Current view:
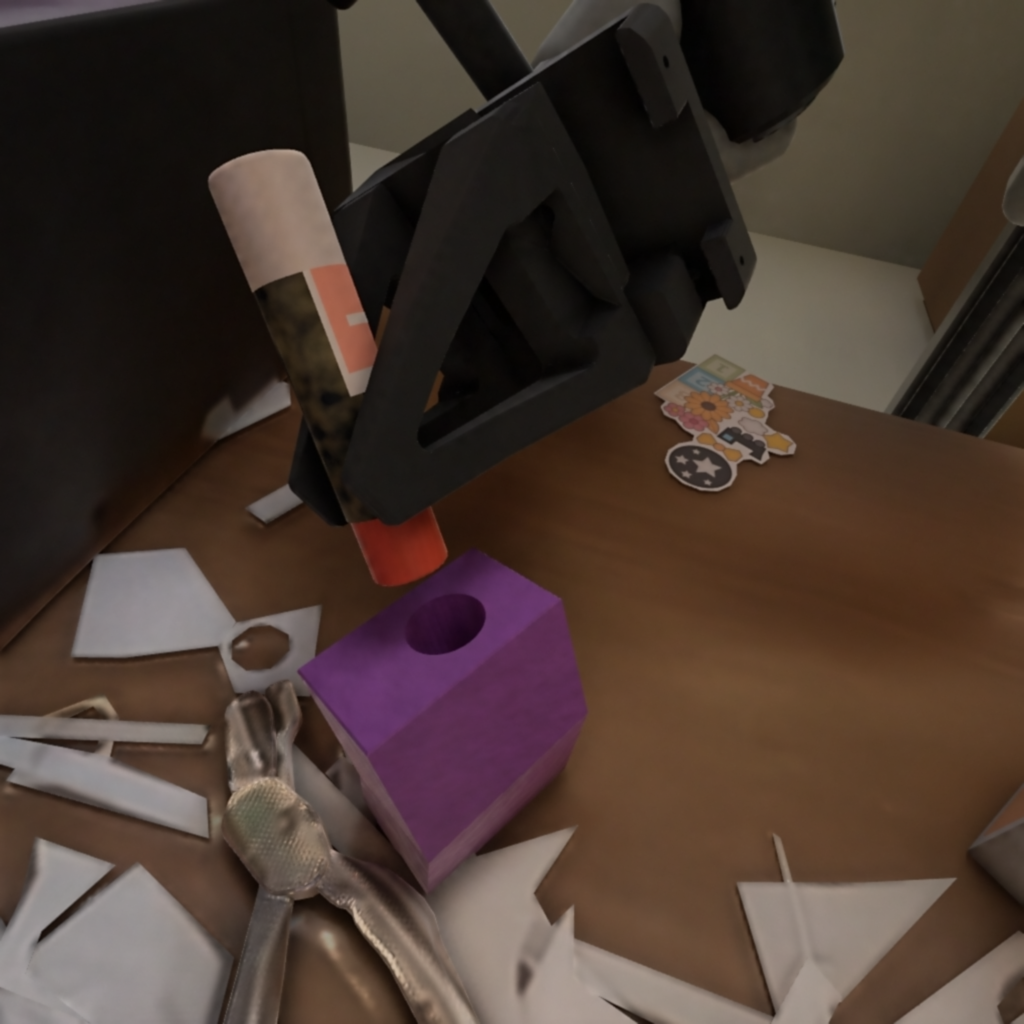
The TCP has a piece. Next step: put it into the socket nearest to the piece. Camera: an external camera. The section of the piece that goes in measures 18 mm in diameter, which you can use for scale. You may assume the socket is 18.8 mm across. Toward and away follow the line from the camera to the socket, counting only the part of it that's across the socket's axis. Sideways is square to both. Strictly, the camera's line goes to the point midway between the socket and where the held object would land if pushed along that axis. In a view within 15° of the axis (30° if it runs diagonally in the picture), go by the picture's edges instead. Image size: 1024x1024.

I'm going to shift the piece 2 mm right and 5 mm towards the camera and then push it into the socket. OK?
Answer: Not yet. Swing the piece's back end 18 deg towards the camera, pivoting on its leading end. Then make that move, and push it straight in.
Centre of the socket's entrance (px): [445, 622]
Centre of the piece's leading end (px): [412, 569]
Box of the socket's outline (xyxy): [404, 593, 485, 654]
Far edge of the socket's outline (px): [435, 598]
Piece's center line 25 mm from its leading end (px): [370, 461]
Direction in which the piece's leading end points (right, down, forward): [0.30, 0.91, 0.28]
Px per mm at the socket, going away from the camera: 3.0
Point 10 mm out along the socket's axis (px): [432, 590]

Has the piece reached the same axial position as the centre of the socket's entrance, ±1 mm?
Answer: No
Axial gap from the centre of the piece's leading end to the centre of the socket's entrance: 14 mm
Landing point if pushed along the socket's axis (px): [430, 614]
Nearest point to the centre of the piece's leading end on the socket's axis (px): [427, 576]
